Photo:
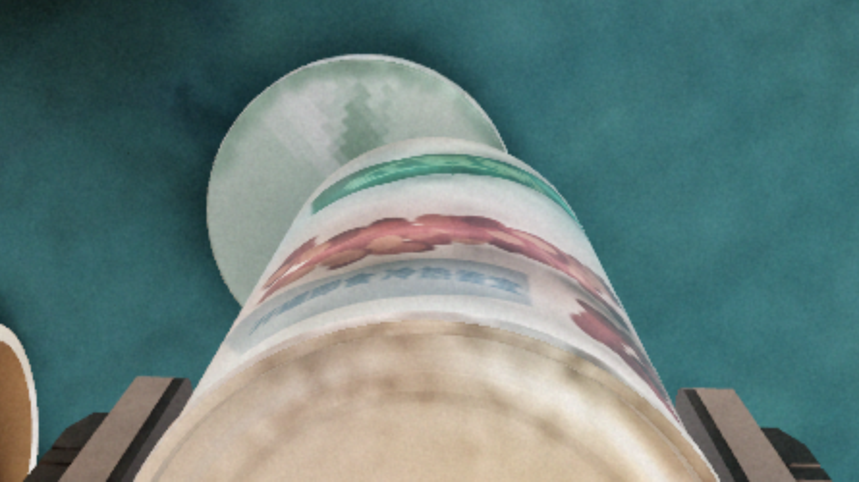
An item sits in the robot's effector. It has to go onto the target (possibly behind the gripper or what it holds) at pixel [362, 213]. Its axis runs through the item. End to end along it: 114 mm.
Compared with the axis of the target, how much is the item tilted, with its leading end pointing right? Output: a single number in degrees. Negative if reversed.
0

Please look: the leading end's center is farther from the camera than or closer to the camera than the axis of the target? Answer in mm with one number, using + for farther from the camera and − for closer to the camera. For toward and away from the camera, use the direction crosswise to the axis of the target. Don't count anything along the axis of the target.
12

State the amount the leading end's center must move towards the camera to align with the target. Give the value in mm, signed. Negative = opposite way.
12

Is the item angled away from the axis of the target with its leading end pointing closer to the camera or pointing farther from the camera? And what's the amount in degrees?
farther, 1 degree

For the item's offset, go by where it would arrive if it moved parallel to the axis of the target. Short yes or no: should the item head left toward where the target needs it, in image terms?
Yes

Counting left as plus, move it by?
17 mm

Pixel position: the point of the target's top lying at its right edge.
[519, 235]

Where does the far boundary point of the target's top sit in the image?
[342, 366]

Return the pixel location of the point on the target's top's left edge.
[205, 192]

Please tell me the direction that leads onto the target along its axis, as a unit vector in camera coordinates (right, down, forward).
[0.04, -0.10, 0.99]

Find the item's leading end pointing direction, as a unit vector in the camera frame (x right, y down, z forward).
[0.04, -0.09, 1.00]

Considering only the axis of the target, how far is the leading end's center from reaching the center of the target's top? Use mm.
Can't tell exactly from nearly end-on: probably 0 to 20 mm. A look from the side would settle it.

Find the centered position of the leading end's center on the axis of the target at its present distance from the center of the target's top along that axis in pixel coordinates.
[358, 226]

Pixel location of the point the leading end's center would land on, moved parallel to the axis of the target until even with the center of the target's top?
[436, 280]

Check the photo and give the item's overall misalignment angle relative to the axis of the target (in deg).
1 degree
